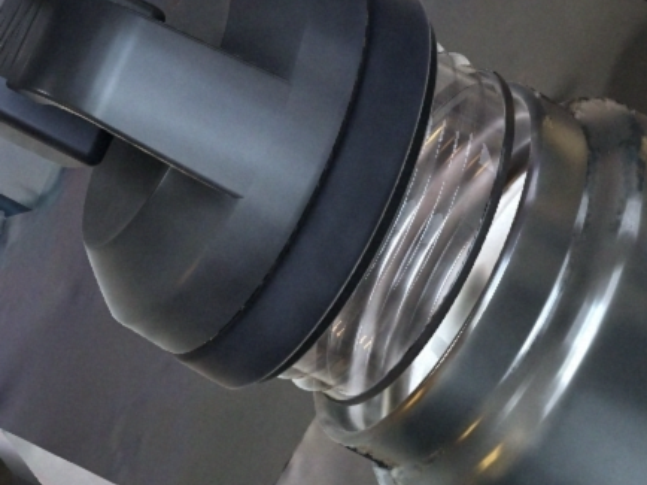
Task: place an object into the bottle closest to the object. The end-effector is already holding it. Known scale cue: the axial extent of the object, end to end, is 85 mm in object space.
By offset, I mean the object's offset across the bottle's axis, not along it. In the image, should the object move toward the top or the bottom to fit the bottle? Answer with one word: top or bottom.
bottom
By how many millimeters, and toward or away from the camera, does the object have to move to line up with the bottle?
2 mm toward the camera.
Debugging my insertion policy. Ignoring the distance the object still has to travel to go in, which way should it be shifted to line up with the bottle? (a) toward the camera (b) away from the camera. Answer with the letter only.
a
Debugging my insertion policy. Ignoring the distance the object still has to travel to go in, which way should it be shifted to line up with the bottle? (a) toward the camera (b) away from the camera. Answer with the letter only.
a
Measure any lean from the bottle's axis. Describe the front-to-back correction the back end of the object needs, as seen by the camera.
Leaning toward the camera
